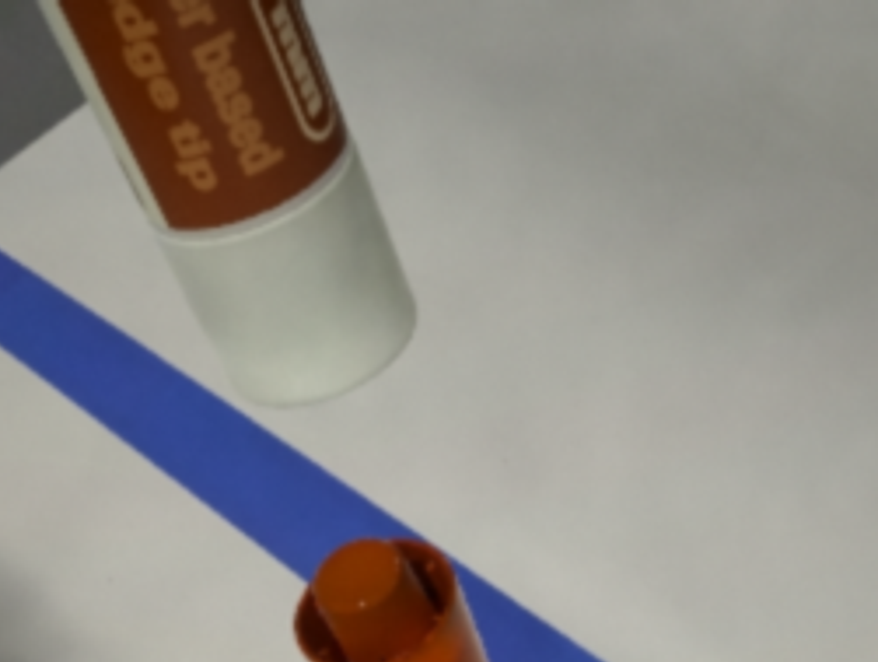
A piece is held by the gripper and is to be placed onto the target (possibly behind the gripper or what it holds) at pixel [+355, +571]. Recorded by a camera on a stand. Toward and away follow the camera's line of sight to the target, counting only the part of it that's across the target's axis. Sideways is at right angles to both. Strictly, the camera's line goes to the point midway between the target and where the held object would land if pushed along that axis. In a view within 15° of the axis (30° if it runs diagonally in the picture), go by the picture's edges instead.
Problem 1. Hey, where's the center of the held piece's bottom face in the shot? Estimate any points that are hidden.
(322, 342)
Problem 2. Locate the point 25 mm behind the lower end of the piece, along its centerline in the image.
(204, 74)
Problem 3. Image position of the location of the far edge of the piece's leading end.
(295, 297)
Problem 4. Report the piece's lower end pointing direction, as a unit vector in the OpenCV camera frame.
[0.28, 0.65, 0.71]
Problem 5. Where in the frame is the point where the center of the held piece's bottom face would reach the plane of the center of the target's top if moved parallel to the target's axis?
(430, 561)
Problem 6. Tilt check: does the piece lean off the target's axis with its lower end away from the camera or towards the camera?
towards
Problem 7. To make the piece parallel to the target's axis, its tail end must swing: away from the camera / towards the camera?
towards
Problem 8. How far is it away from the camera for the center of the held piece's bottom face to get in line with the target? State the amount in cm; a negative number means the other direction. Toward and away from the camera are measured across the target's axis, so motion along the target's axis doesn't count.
0.38
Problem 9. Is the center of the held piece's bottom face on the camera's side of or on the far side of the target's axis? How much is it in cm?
camera's side, 0.38 cm
